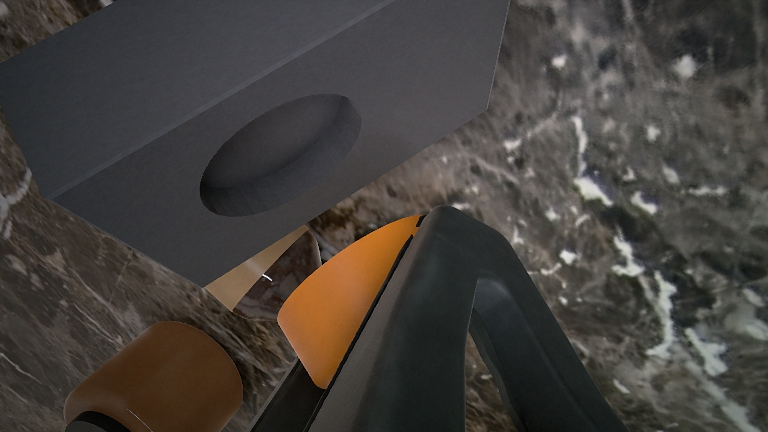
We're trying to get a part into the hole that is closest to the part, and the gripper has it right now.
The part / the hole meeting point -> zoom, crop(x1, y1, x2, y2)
crop(20, 0, 420, 400)
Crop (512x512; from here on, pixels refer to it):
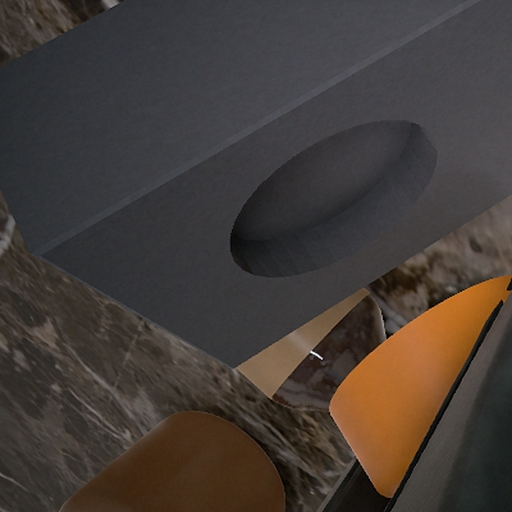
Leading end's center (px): [432, 349]
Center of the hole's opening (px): [339, 205]
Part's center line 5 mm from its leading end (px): [451, 378]
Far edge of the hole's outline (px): [366, 245]
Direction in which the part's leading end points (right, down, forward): [-0.56, -0.77, 0.31]
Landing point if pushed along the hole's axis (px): [330, 193]
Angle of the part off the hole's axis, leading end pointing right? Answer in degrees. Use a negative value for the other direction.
-1
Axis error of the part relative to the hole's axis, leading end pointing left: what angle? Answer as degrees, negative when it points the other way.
1
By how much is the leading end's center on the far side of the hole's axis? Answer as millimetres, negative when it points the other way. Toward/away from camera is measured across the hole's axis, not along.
-5
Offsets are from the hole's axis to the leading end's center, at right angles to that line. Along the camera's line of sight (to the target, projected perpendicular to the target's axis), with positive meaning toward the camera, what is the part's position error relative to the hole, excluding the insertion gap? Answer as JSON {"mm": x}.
{"mm": 5}
